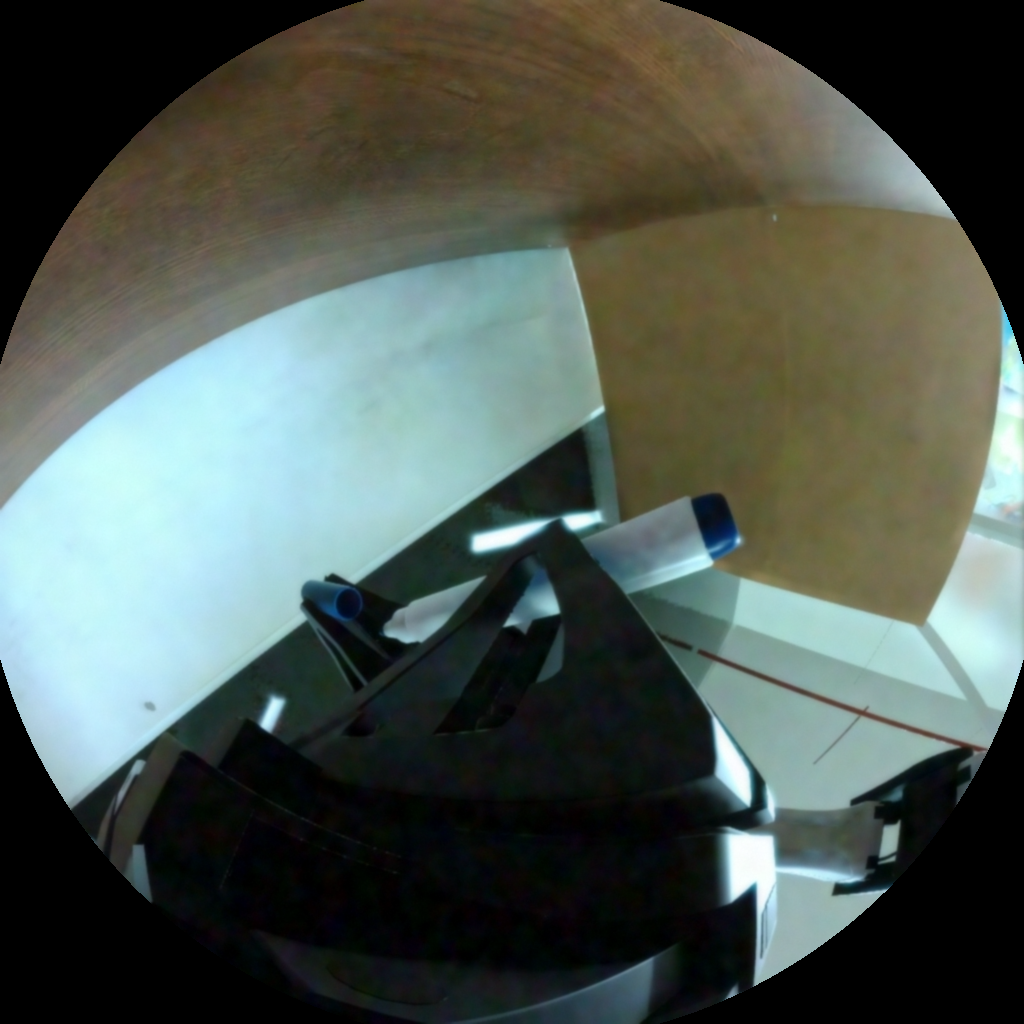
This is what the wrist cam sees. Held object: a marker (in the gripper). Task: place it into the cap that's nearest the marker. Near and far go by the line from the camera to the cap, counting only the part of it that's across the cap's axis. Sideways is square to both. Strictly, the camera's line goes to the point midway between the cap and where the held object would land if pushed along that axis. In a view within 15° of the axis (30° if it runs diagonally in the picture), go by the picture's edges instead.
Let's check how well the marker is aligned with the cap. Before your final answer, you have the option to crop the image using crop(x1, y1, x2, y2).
crop(310, 540, 450, 680)
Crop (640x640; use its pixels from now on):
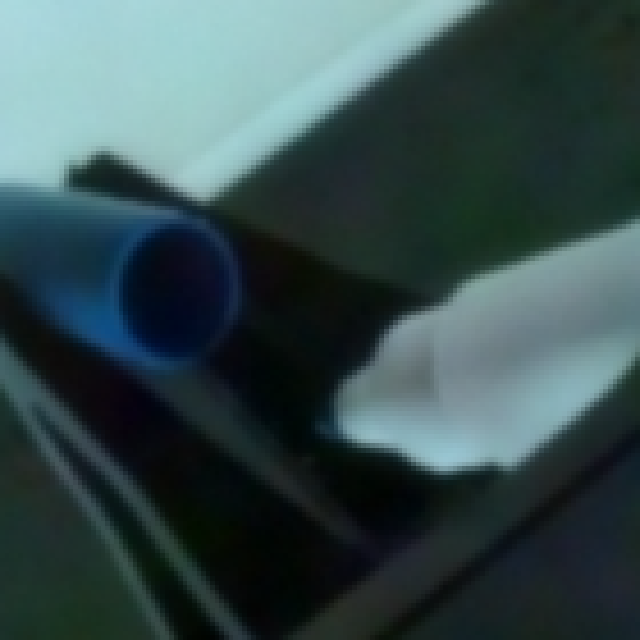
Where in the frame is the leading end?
[323, 420]
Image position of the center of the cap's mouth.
[175, 291]
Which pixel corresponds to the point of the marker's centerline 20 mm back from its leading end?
[455, 387]
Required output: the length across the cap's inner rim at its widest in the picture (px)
136
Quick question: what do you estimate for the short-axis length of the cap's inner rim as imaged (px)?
113
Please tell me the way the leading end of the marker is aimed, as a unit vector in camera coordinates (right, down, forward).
[-0.78, 0.36, 0.51]
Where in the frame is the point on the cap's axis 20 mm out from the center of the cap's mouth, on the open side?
[291, 323]
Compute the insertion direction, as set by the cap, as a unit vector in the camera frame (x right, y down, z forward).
[-0.84, 0.04, 0.55]
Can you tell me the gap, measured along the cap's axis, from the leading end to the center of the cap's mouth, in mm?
24
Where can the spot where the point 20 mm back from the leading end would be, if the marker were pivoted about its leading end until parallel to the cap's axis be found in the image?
[472, 466]
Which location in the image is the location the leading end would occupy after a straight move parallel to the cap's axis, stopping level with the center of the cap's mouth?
[183, 372]
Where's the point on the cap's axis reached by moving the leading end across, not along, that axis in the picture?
[315, 330]
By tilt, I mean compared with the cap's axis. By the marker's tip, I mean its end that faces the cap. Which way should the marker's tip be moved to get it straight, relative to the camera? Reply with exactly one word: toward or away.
toward
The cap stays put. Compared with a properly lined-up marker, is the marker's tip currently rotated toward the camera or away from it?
The tip is rotated 8° away from the camera.
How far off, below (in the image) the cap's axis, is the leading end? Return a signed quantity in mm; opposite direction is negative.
8
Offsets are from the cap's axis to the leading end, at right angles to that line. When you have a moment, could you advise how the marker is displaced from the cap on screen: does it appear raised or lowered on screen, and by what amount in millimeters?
Lowered, 8 mm
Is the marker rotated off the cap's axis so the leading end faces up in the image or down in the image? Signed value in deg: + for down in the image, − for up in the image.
17
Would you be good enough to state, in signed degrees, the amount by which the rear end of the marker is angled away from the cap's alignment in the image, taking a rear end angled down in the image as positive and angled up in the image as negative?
-17°
